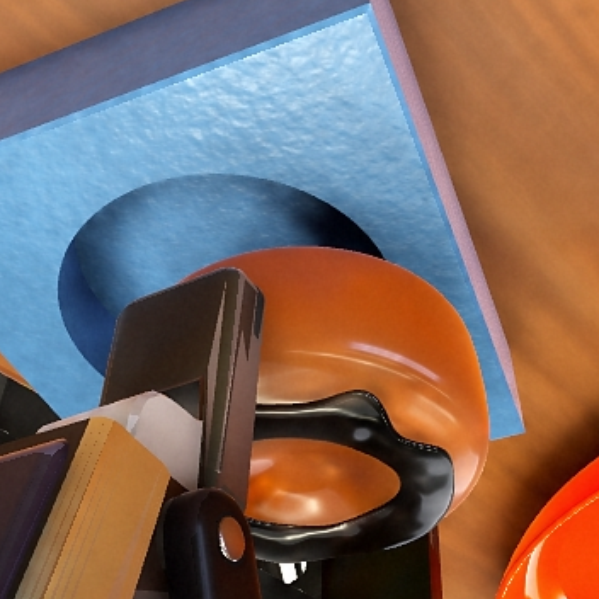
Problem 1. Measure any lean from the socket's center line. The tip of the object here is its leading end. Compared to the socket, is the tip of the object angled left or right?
Left.

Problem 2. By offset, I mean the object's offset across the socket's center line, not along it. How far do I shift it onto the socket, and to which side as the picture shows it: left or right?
13 mm to the left

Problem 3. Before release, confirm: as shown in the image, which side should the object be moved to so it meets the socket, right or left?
Left

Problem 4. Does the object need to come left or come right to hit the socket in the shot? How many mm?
Left, 13 mm

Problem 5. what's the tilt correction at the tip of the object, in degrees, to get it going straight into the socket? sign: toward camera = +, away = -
-3°

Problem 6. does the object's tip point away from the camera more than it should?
no

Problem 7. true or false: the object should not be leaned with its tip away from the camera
false
